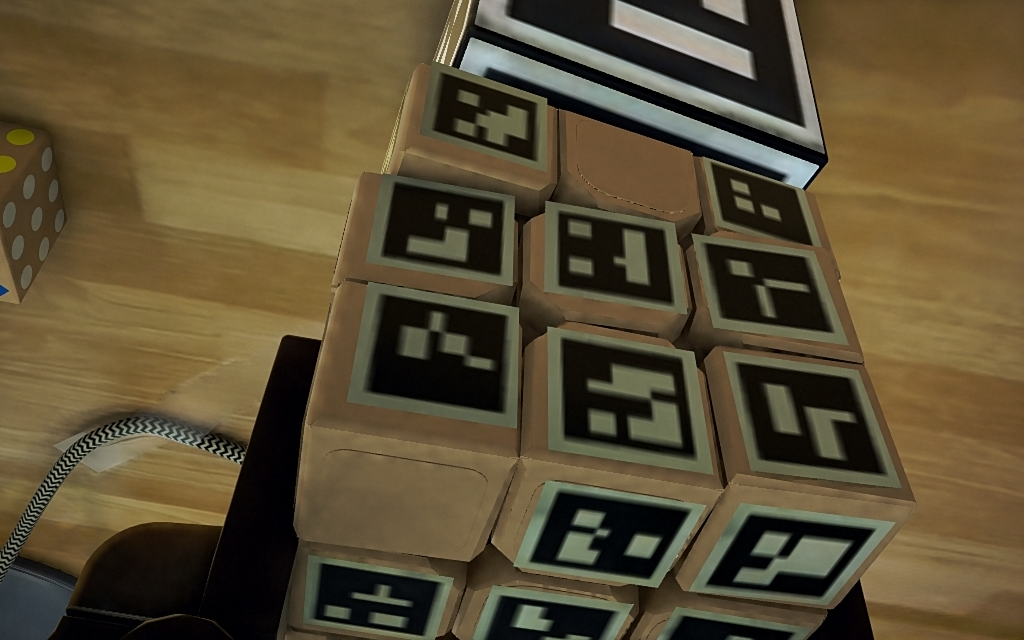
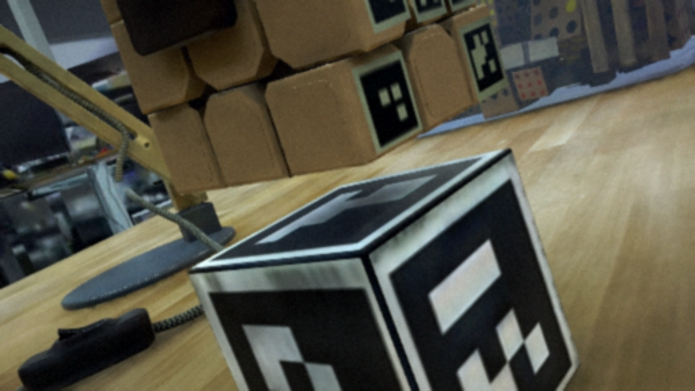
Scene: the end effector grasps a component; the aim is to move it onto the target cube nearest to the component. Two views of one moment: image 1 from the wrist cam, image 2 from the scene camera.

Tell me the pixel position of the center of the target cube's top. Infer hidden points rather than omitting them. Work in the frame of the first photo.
[578, 231]
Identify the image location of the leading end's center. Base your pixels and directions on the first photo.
[553, 276]
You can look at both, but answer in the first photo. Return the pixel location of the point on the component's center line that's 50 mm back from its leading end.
[540, 574]
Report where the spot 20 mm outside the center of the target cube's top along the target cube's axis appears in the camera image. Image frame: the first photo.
[572, 323]
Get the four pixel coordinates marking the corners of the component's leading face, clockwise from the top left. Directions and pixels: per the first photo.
[418, 52], [827, 190], [649, 434], [328, 347]
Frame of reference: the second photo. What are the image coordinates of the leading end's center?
[346, 141]
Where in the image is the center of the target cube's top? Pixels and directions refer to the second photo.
[348, 208]
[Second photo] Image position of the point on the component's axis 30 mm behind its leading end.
[304, 9]
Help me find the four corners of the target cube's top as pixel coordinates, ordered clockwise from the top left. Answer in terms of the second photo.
[183, 270], [340, 184], [513, 145], [362, 252]
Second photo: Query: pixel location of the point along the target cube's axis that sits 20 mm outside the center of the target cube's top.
[316, 125]
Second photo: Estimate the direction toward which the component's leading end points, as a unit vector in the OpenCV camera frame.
[0.30, 0.93, 0.22]
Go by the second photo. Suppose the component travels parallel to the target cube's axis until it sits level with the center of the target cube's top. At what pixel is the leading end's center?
[367, 199]
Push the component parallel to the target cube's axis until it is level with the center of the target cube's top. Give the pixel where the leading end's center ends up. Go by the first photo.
[558, 212]
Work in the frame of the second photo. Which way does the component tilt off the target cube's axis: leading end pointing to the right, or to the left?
Left
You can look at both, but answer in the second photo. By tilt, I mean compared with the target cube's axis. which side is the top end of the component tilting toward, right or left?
right
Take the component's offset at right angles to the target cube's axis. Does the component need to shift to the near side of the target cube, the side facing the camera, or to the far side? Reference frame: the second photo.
near
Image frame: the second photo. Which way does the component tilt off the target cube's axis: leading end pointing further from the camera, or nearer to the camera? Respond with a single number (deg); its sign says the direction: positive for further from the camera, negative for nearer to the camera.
3
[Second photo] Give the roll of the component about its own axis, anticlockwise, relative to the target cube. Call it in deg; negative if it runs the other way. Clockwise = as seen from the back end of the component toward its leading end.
1
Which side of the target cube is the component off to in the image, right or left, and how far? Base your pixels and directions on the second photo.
Right, 4.9 mm
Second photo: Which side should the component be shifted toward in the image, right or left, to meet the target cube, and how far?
Left, 4.9 mm
